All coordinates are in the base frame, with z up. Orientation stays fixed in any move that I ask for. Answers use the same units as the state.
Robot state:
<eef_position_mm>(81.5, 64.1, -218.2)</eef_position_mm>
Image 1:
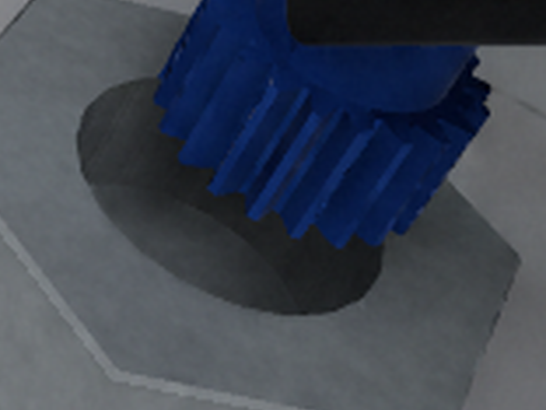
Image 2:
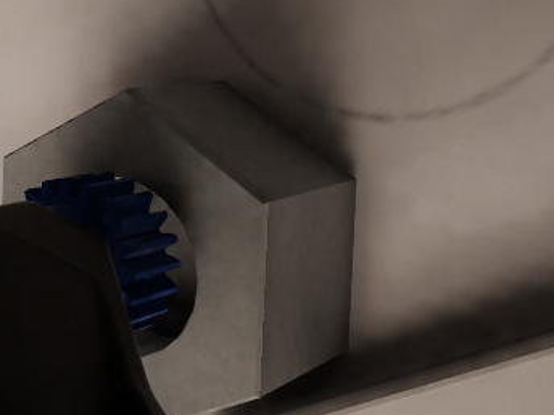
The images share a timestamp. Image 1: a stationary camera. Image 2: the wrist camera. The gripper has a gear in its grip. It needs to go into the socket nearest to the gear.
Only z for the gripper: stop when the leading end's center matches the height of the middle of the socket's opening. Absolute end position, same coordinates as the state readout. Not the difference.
(81.5, 64.1, -222.6)
